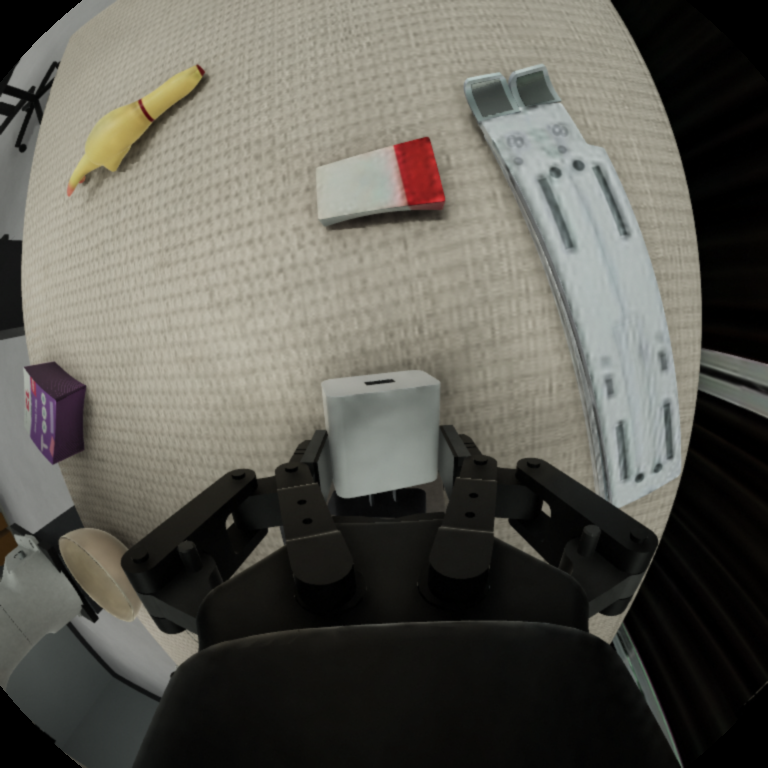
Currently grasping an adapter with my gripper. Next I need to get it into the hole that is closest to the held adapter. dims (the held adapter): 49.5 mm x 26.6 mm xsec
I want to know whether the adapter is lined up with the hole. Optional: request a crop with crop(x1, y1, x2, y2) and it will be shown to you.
crop(310, 350, 540, 580)
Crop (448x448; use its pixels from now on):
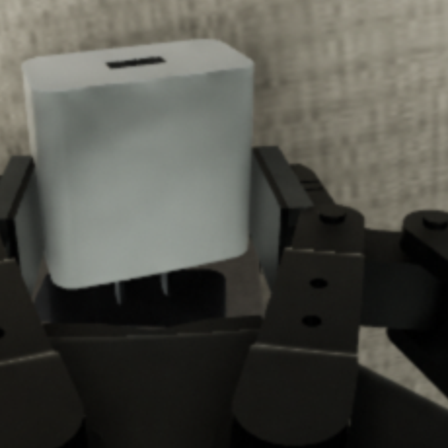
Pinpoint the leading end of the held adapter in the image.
(144, 297)
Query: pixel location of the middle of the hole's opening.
(130, 295)
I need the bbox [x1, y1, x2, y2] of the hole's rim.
[25, 266, 227, 326]
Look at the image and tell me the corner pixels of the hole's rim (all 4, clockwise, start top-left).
(49, 266), (225, 269), (227, 326), (25, 320)
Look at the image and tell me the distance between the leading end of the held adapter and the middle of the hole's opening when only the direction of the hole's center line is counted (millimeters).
0.6 mm
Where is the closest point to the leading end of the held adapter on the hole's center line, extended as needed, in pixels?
(130, 293)
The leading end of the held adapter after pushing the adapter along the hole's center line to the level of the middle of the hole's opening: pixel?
(144, 299)
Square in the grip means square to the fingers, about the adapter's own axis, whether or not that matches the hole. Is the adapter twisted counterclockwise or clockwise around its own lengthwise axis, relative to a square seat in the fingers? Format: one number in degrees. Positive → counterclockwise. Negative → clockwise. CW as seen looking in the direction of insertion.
+15
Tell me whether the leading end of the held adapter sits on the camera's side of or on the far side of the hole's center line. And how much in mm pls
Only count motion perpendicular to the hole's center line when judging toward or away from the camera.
camera's side, 2.5 mm
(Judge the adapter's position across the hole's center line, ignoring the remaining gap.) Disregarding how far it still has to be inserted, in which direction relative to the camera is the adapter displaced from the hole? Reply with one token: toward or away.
toward
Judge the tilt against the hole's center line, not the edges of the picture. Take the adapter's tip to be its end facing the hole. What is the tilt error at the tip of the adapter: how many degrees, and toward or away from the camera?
4° away from the camera
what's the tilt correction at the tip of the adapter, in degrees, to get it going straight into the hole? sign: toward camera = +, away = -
+4°
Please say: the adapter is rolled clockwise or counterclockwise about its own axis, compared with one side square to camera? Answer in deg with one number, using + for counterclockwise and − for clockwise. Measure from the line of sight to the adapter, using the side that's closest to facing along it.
+15
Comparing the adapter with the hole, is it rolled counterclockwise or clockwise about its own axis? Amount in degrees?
counterclockwise, 22°
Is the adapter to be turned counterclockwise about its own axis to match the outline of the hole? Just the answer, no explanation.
no
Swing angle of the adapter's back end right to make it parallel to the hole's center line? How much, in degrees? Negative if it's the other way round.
0
